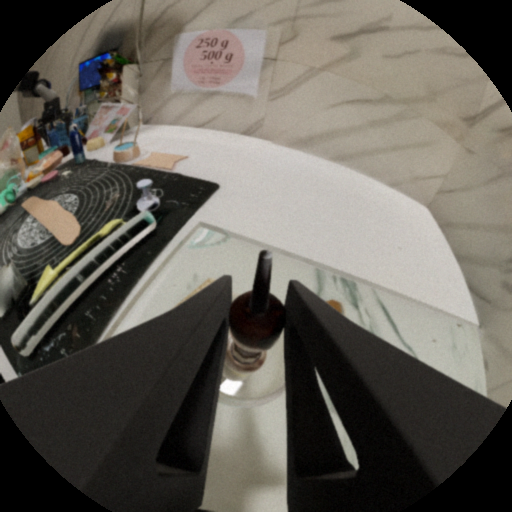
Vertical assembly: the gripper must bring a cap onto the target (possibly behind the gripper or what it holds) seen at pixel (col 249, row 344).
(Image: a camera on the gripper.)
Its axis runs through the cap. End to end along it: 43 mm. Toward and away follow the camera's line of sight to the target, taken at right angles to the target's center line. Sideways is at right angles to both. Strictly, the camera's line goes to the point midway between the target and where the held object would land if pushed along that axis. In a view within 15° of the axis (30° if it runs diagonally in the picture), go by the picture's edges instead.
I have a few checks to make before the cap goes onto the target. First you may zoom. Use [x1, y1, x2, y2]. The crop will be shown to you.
[180, 220, 340, 380]
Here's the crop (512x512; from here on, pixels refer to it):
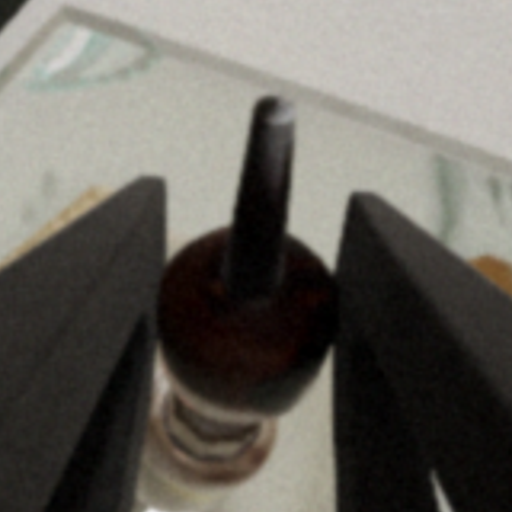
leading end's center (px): (240, 353)
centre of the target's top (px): (221, 397)
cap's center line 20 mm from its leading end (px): (252, 269)
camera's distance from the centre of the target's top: 10.3 cm
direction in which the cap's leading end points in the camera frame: [-0.06, 0.72, 0.69]
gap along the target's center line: 20.9 mm
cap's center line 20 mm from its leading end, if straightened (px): (272, 285)
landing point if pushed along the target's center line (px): (219, 398)

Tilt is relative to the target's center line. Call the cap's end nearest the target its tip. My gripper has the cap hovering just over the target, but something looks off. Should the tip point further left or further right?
Further left.

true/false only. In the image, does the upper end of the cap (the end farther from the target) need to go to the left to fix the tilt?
false

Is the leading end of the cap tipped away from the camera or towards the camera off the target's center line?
towards

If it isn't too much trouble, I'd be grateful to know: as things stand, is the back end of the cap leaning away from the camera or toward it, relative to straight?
Away
